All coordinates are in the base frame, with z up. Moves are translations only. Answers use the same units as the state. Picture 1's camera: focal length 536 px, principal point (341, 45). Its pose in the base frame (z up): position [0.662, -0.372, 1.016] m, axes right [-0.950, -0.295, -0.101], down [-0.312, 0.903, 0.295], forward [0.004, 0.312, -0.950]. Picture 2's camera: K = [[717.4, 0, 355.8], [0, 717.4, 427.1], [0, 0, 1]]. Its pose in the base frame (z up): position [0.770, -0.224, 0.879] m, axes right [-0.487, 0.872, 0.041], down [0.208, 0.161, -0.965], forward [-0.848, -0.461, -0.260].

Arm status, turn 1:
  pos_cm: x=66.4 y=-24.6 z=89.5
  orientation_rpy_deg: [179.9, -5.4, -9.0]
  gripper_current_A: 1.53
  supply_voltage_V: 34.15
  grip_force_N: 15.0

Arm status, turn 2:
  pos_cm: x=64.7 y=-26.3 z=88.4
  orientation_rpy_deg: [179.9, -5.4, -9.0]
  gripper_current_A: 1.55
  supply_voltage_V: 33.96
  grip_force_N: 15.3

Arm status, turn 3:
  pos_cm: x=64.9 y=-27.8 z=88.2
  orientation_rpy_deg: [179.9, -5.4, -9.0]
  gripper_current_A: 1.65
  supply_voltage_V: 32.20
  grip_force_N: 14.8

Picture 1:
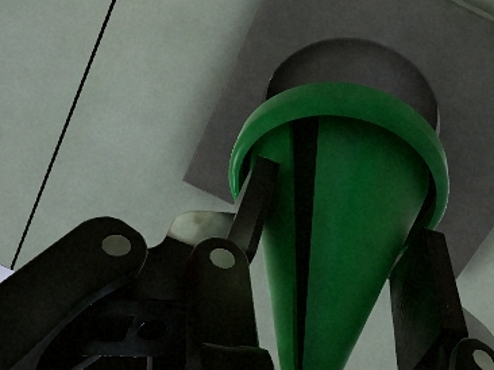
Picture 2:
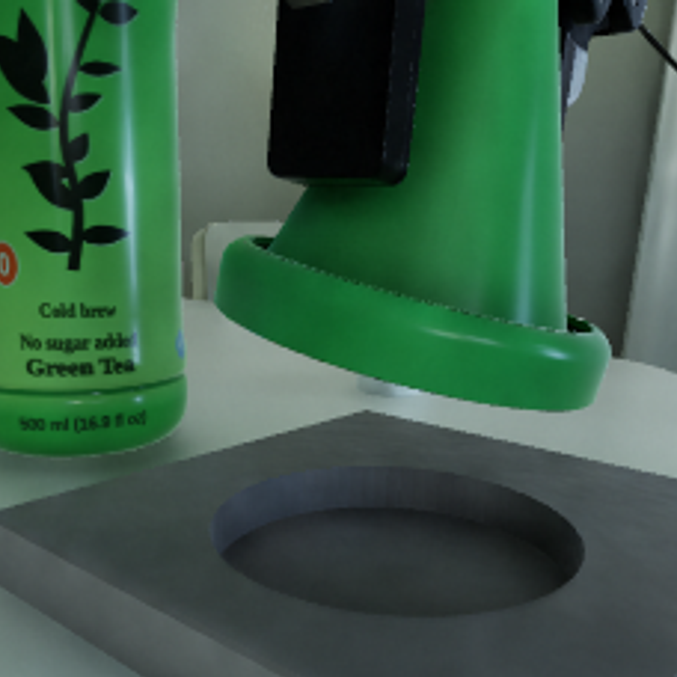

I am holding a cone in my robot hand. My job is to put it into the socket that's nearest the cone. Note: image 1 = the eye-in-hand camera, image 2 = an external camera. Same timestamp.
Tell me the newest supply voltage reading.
32.20 V

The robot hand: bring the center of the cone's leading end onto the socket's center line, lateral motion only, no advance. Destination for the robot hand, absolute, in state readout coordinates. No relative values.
x=64.9 y=-27.8 z=88.2
